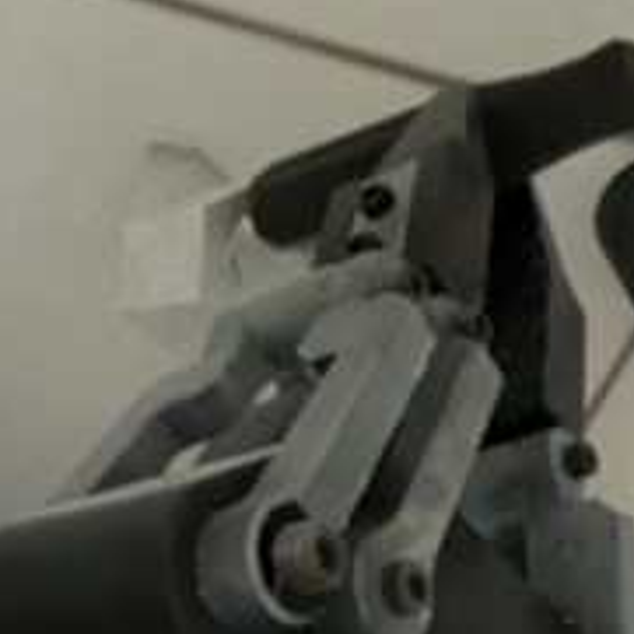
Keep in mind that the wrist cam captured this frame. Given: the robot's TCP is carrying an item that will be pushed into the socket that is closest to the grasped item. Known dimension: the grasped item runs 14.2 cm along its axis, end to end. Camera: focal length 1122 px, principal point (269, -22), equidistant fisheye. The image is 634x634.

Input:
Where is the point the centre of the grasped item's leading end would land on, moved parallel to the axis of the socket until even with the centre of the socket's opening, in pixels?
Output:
(262, 214)
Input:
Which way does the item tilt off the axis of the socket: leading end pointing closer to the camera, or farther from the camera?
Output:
Closer
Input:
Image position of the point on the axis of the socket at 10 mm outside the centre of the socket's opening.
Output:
(300, 258)
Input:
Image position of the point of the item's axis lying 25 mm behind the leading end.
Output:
(371, 179)
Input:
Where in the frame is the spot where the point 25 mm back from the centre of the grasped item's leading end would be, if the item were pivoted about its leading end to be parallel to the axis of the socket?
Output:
(359, 192)
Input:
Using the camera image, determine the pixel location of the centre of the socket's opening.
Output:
(266, 264)
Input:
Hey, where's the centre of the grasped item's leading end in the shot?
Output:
(270, 213)
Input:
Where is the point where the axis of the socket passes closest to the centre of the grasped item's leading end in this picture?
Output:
(274, 262)
